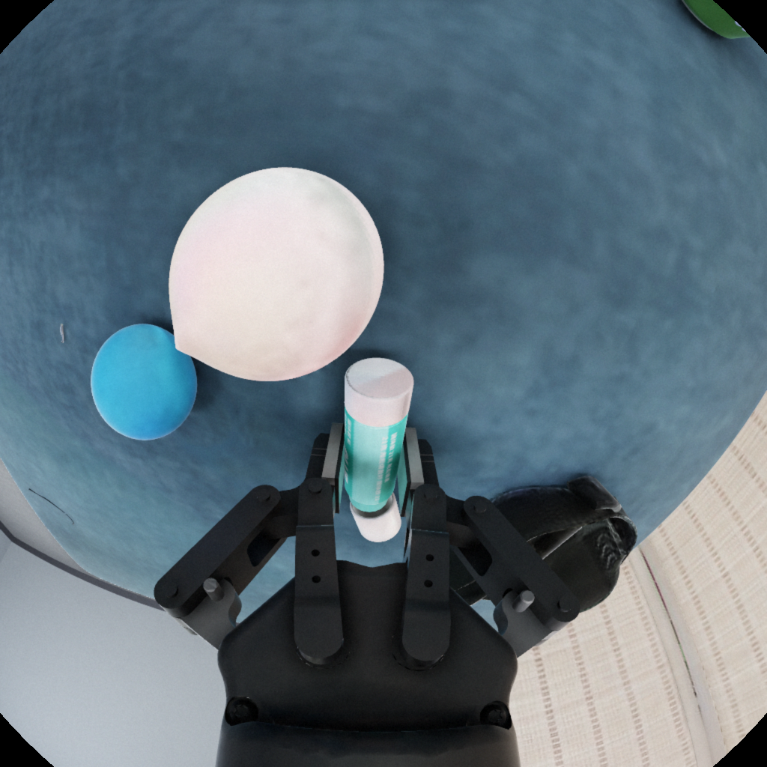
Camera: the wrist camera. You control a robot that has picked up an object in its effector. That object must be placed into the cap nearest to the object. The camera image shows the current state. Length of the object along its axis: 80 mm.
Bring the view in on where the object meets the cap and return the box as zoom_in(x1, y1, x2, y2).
zoom_in(230, 360, 420, 550)
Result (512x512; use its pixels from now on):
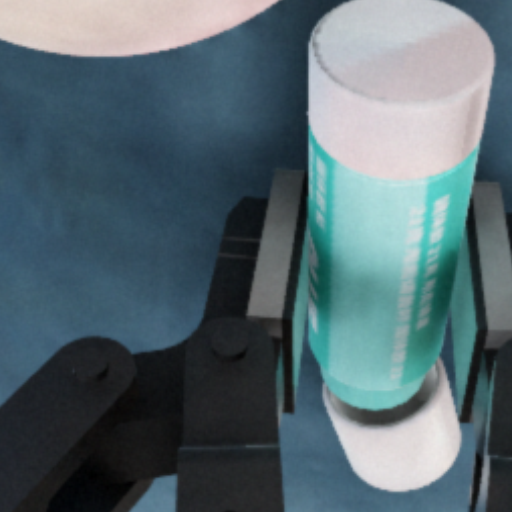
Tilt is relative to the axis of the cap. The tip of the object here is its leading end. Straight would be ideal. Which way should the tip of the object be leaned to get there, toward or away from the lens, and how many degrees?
Toward the lens, 9°
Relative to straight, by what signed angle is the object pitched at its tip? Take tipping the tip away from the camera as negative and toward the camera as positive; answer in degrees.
-9°
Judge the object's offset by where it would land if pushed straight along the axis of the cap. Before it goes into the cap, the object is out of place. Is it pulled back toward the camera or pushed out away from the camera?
Pulled back
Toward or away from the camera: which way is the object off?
Toward the camera
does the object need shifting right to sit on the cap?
yes
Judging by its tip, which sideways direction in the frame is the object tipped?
Left
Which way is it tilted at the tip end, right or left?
left
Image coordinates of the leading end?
(373, 364)
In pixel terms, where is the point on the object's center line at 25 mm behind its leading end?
(380, 288)
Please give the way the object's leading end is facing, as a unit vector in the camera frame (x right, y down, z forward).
[-0.08, 0.78, 0.63]
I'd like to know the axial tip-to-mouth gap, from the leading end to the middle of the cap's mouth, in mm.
8.6
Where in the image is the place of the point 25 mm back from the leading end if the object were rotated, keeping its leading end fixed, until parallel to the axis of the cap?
(345, 280)
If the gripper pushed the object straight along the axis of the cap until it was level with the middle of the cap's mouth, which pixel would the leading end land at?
(381, 389)
